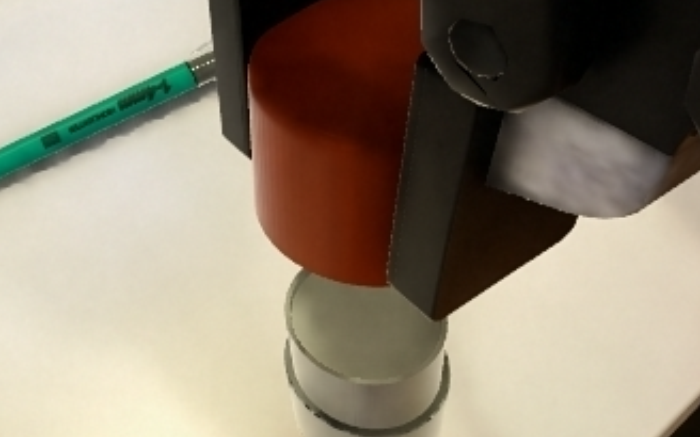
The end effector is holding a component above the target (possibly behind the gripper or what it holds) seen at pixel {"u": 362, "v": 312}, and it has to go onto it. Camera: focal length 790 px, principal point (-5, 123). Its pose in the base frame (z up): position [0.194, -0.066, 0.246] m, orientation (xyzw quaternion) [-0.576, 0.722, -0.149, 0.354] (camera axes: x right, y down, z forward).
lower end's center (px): (362, 200)
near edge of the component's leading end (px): (365, 288)
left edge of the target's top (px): (284, 306)
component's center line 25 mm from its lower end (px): (373, 59)
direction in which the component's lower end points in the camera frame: [0.26, 0.70, 0.66]
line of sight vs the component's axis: 40 deg
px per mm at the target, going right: 6.8
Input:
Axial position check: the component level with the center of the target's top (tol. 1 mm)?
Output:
no
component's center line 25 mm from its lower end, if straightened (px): (359, 76)
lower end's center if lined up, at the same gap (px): (360, 203)
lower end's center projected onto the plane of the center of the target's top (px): (364, 309)
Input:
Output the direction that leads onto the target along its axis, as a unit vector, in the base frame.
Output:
[0.00, 0.00, -1.00]
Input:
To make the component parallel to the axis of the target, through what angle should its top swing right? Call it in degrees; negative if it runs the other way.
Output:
-3
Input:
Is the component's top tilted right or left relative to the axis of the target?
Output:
right
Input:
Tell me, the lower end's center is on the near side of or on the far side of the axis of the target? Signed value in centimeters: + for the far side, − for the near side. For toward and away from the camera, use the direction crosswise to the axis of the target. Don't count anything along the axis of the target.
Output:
0.04
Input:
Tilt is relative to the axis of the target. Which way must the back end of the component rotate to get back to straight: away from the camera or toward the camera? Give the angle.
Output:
Toward the camera, 6°
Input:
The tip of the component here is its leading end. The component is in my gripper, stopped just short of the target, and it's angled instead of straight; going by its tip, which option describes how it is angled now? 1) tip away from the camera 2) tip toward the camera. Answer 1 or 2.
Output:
2
